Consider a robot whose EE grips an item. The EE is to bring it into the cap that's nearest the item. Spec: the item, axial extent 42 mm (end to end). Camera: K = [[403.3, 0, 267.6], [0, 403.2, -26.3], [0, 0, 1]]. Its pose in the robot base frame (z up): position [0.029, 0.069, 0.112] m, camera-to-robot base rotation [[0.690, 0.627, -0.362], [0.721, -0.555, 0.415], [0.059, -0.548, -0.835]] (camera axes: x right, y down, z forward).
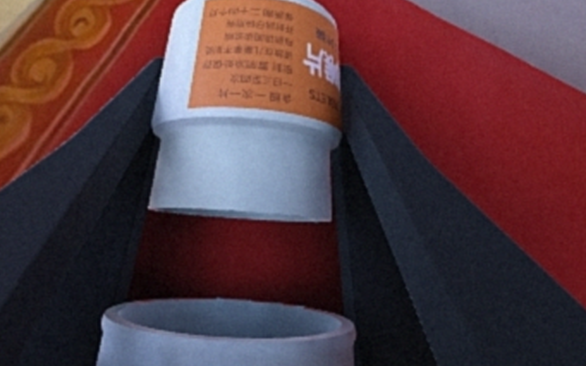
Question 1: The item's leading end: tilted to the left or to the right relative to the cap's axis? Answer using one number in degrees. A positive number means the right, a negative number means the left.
0

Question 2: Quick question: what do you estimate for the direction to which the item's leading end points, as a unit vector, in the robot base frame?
[0.68, -0.73, -0.01]

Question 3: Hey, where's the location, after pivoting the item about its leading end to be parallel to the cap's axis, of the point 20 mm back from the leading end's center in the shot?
[247, 111]

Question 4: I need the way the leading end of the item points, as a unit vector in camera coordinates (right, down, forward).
[-0.05, 0.84, -0.55]

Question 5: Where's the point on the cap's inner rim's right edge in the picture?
[339, 320]

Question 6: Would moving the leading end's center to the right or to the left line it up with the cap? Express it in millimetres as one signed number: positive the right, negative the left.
0

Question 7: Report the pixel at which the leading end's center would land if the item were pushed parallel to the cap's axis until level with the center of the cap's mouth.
[233, 312]

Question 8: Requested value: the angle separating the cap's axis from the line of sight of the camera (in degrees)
83

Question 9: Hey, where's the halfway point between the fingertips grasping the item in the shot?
[251, 79]

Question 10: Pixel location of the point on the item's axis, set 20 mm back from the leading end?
[248, 111]

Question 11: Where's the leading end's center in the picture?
[240, 215]

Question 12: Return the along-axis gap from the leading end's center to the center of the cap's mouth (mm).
15

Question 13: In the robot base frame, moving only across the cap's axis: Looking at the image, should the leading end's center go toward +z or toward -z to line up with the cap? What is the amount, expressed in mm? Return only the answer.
2 mm +z

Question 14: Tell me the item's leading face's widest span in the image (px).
183

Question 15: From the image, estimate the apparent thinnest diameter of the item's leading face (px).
8

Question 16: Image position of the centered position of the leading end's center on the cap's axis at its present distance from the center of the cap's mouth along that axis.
[238, 214]

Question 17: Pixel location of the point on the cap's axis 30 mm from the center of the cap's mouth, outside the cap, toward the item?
[244, 132]

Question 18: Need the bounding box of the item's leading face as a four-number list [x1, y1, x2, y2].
[148, 207, 331, 221]

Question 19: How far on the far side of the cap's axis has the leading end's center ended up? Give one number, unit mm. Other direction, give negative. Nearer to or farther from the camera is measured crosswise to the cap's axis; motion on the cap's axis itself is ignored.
2

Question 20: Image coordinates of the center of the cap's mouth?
[231, 314]

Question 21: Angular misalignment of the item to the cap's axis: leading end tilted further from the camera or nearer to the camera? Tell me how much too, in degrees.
0°

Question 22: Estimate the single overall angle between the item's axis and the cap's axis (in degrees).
0
